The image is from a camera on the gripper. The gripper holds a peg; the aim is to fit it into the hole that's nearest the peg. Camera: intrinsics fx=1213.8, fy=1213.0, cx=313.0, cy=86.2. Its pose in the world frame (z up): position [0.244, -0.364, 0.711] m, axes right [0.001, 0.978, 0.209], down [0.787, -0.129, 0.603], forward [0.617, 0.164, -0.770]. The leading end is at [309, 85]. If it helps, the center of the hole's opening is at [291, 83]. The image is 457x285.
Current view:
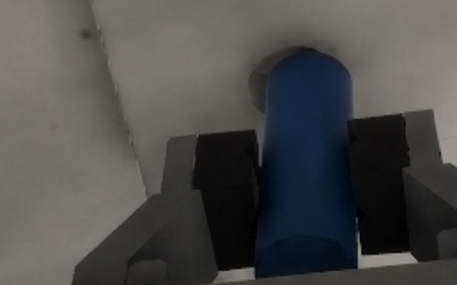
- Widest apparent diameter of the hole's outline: 88 px
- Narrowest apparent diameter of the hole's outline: 68 px
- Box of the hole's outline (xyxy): [248, 47, 335, 117]
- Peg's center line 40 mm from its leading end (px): [307, 230]
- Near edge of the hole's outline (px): [280, 49]
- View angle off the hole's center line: 39 degrees
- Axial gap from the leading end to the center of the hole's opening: 3.5 mm
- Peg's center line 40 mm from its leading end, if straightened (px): [360, 234]
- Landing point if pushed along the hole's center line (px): [306, 74]

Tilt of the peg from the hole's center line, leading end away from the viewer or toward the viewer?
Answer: Away

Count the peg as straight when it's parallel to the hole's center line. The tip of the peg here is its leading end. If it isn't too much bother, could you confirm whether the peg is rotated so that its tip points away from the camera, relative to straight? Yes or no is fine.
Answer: Yes

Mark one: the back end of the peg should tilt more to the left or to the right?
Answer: right

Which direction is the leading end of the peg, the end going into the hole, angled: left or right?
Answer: right

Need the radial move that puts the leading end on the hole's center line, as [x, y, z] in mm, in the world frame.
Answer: [1.6, -2.7, 0.0]

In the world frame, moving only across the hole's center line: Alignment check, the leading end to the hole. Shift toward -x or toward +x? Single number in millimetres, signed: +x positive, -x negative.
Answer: 1.6

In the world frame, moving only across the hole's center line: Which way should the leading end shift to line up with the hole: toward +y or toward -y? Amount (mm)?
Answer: -y, 2.7 mm

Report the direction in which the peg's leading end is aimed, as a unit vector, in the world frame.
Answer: [0.05, 0.21, -0.98]

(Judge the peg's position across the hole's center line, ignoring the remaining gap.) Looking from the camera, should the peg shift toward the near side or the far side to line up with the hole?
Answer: Far side
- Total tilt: 13 degrees
